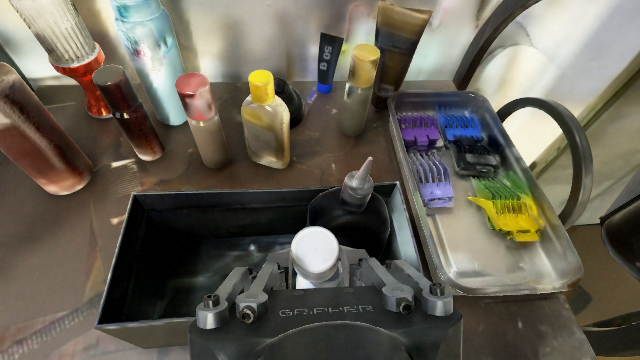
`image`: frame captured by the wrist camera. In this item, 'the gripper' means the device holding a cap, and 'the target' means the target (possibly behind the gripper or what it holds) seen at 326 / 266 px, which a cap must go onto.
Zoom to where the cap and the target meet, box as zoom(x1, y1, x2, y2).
zoom(270, 210, 380, 320)
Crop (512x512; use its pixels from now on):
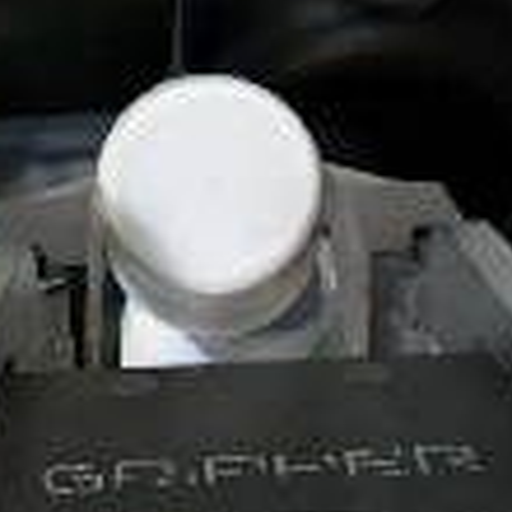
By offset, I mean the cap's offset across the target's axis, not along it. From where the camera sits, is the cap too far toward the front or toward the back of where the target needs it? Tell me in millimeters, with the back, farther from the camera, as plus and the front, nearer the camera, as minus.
-2.4 mm
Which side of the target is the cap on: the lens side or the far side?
the lens side
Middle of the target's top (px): (263,263)
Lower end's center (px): (210,228)
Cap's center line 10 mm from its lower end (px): (212,204)
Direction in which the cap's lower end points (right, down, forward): [-0.04, 0.54, 0.84]
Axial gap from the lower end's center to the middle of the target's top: 17.1 mm
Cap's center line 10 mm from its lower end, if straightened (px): (213,202)
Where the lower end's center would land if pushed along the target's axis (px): (205,268)
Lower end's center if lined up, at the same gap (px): (272,223)
